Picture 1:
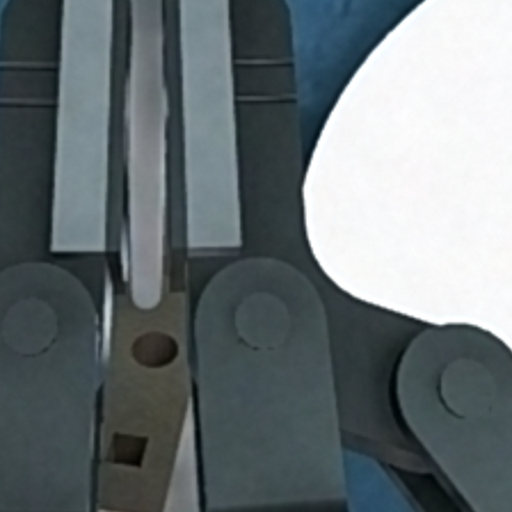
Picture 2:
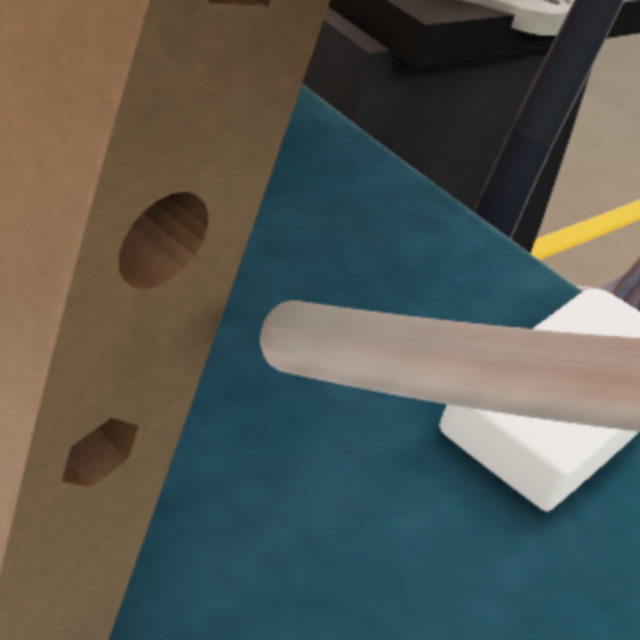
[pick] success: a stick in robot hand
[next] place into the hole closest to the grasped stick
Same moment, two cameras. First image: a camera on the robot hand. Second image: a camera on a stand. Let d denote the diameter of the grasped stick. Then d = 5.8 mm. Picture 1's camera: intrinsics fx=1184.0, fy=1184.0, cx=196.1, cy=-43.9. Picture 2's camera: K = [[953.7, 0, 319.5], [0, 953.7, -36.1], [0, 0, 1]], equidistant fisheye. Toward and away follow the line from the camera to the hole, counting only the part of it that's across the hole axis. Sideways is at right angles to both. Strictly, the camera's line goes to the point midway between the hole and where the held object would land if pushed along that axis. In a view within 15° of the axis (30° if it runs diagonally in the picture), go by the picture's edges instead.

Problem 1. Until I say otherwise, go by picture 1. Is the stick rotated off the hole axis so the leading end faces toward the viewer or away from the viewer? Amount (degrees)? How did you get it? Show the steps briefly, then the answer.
If it were straight, the stick would be seen about 46° from end-on
It's seen about 17° from end-on
Its tail end leans 46 - 17 = 29° toward the viewer, so its leading end points away from the viewer
Answer: Away, 29°
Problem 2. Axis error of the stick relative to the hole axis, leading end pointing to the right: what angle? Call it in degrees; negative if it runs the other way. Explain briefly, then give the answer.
Leading end at x=146, y=296
50 mm back along its center line: x=146, y=203
If it were straight, that would be at x=144, y=90
The difference has a component of 1.6 px to the right
At about 5.7 px/mm, that's 1.6 / 5.7 = 0.3 mm
Its tail end leans asin(0.3 / 50) = 0° that way
Answer: 0
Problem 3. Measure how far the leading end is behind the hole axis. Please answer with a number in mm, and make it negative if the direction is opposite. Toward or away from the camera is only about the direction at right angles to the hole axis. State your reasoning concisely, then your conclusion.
Picture 1: leading end at x=146, y=296, hole at x=154, y=349
Picture 2: leading end at x=282, y=335, hole at x=164, y=241
Let g be the gap along the axis, d the offset away from picture 1's camera, and s the offset to the right in picture 1
s ≈ -1.7 mm
In picture 1 it looks 10.4 mm out along the axis: 0.69 g + 0.72 d = 10.4
In picture 2 it looks -0.1 mm across the axis (down is positive): 0.67 d + 0.74 s = -0.1
Solving: g = 13.3 mm, d = 1.7 mm
Answer: +1.7
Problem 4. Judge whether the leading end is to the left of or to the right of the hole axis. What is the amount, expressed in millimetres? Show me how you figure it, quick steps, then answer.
Leading end at x=146, y=296, hole at x=154, y=349
Gap along the axis ≈ 13.2 mm
Pushed straight in, it lands at x=146, y=343
Its miss has a component of 8.0 px to the left
Scale that way ≈ 4.82 px/mm
Offset = 8.0 / 4.82 = 1.7 mm
Answer: Left, 1.7 mm
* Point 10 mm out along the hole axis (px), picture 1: x=154, y=313
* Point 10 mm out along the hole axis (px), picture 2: x=243, y=305
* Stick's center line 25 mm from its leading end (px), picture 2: x=554, y=375
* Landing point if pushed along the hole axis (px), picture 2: x=177, y=250
